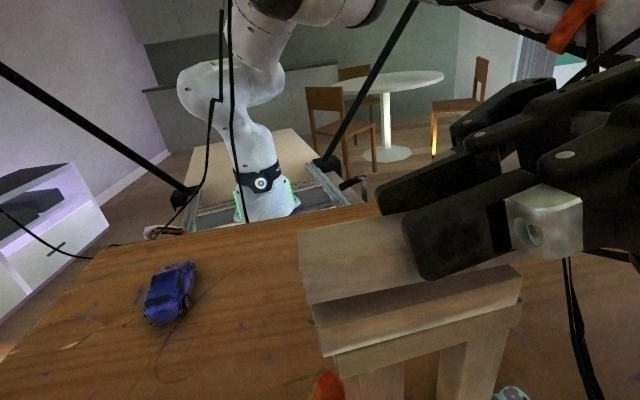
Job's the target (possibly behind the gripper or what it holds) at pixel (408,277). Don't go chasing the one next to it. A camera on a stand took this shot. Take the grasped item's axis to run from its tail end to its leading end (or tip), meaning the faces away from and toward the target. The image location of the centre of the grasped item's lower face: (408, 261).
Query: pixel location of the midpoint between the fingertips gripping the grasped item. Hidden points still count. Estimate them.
(396, 230)

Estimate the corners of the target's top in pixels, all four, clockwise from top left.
(304, 279), (478, 236), (526, 276), (316, 332)

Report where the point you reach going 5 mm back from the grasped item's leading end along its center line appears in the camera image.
(407, 249)

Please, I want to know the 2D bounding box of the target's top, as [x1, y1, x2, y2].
[304, 236, 526, 332]

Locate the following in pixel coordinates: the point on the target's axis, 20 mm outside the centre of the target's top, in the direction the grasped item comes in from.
(409, 234)

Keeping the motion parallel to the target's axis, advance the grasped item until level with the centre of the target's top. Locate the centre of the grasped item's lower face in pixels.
(408, 278)

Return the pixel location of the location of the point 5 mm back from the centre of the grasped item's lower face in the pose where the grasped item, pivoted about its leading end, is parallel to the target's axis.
(408, 250)

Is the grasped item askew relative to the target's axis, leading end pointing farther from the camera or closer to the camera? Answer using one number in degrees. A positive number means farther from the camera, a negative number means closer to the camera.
-5

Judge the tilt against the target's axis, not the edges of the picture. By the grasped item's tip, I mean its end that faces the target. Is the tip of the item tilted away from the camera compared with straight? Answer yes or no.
no

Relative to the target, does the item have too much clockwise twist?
Yes.

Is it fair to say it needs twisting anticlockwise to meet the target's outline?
Yes

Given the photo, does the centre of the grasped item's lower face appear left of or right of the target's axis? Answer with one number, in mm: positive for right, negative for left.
0

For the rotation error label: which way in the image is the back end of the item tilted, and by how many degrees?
Left, 4°
